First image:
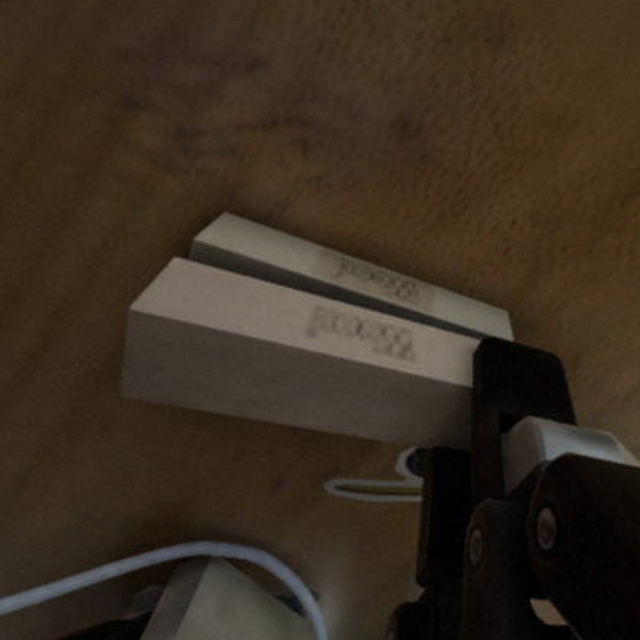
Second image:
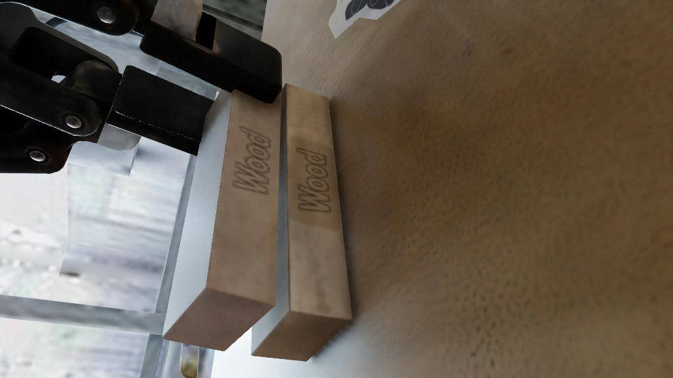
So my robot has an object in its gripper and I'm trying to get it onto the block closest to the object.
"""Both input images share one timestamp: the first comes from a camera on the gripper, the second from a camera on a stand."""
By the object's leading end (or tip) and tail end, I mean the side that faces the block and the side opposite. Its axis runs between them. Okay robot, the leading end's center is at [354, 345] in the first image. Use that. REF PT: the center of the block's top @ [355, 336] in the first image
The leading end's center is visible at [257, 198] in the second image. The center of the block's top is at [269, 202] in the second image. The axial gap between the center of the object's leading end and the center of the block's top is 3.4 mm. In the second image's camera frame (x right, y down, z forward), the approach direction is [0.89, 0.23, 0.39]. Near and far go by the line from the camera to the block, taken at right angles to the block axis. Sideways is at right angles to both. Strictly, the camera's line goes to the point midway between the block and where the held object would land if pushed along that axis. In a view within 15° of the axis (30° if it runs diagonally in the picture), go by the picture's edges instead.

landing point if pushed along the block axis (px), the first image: [357, 336]
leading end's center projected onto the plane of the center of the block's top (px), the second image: [269, 201]
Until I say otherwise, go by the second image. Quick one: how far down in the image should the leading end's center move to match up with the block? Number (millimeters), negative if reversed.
0.1
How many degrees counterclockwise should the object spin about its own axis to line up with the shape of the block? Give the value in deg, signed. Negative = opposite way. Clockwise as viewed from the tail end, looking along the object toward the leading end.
-1
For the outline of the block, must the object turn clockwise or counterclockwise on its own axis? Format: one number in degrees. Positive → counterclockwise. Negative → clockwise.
-1
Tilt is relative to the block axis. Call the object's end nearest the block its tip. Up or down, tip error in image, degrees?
Down 7°
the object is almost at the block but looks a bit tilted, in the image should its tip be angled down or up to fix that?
its tip should be angled up.
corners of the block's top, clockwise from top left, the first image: [190, 235], [517, 341], [475, 410], [165, 330]
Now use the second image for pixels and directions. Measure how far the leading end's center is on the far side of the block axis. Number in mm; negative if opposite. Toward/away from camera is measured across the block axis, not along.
0.4
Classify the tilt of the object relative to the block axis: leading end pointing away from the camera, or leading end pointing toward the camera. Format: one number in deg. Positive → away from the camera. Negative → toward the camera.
5
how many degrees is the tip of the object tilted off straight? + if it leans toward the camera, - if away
-5°
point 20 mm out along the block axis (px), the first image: [337, 399]
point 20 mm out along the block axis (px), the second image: [194, 184]
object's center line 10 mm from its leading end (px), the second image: [222, 186]
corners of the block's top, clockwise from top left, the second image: [285, 80], [290, 311], [249, 358], [257, 137]
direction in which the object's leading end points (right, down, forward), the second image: [0.83, 0.34, 0.45]
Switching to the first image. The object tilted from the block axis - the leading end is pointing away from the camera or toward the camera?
toward
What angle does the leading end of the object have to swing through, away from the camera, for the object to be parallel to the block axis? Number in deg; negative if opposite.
8
